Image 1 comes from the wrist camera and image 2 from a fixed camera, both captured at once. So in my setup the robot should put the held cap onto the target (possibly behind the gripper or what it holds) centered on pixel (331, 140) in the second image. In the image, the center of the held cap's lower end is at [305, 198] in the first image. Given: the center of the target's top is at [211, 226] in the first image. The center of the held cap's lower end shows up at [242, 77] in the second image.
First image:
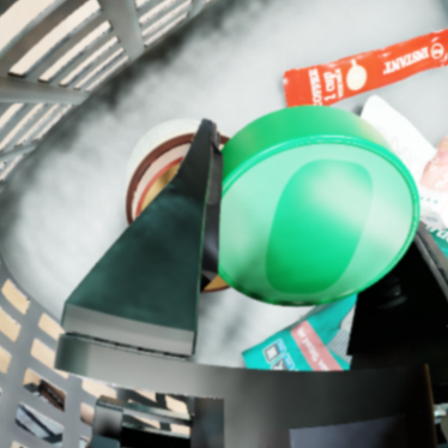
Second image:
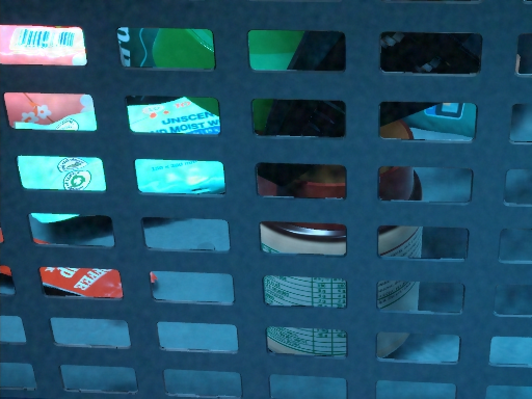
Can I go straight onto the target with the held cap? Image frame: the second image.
Not yet. Tilt the held cap's rear end 23 deg left, pivoting on its leading end. Move the held cap 30.9 mm right and 8.5 mm closer to the camera. Then guide it straight on.
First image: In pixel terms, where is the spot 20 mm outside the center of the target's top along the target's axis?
[225, 249]
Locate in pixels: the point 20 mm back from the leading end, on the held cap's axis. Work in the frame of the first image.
[316, 237]
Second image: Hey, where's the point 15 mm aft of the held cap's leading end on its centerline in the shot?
[257, 42]
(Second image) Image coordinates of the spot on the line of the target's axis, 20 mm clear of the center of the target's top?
[331, 91]
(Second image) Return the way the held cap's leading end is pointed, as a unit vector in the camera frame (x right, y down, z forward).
[-0.35, 0.78, 0.52]
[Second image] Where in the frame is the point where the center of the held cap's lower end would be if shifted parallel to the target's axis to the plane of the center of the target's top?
[245, 130]
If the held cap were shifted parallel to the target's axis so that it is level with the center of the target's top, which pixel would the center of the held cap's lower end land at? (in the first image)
[280, 181]
